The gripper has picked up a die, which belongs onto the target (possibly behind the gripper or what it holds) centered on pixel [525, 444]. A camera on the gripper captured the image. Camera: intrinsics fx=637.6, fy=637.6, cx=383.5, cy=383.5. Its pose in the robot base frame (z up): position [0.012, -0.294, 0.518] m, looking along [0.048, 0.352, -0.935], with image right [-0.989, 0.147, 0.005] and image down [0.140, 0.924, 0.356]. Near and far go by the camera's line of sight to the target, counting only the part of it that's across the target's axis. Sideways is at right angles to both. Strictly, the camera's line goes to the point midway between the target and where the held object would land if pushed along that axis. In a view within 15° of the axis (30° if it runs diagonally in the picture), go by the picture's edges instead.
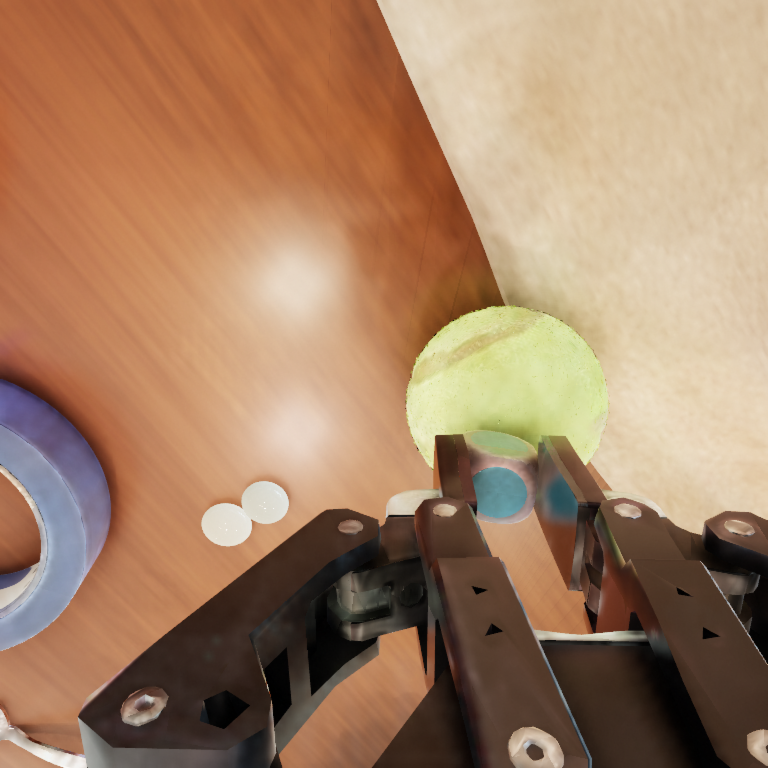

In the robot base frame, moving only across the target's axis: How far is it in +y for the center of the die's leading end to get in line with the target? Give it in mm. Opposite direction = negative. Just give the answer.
-3.0

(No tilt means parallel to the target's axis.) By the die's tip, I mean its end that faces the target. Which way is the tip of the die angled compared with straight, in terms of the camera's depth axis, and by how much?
Away from the camera, 6°

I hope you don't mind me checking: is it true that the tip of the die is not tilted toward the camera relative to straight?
Yes

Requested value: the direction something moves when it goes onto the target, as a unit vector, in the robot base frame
[0.00, 0.00, -1.00]

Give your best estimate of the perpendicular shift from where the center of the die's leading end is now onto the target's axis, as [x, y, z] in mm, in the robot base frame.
[-10.4, -3.0, 0.0]

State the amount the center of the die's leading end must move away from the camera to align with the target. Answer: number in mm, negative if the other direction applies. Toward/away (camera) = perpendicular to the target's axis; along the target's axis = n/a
-0.1
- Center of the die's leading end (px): (490, 460)
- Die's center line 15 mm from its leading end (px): (498, 481)
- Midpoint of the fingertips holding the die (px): (496, 470)
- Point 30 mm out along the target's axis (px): (552, 500)
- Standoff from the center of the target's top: 1.2 mm
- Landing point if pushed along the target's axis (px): (489, 458)
